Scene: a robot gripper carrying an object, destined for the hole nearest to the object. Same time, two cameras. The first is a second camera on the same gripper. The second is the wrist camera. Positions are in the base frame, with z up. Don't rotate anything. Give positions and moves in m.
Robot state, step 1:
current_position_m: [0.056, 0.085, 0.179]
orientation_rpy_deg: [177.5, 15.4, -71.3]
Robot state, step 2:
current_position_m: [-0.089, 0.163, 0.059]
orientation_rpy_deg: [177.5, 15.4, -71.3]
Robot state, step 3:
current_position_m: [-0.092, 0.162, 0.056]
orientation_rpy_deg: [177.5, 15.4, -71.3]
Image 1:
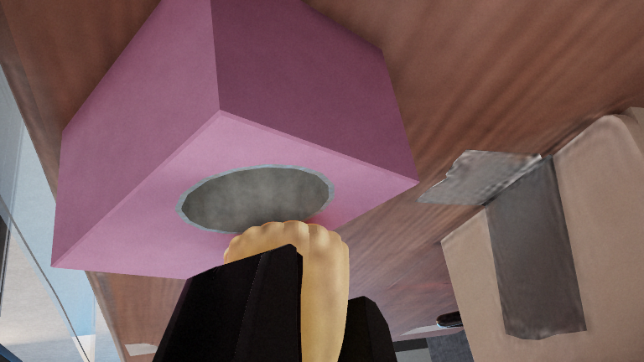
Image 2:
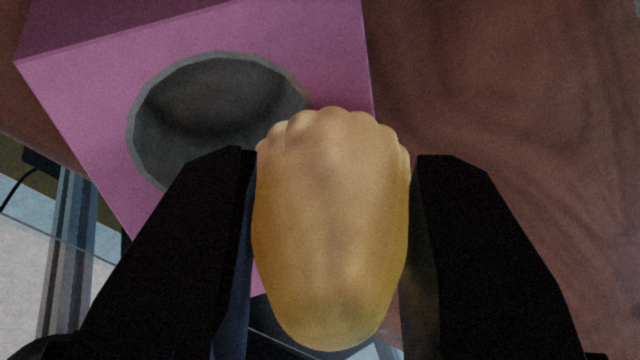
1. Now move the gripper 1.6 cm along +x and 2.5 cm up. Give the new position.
[-0.076, 0.162, 0.081]

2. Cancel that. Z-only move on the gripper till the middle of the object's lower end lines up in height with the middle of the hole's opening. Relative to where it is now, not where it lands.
[0.000, 0.000, -0.006]

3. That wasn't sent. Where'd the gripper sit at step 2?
[-0.089, 0.163, 0.059]
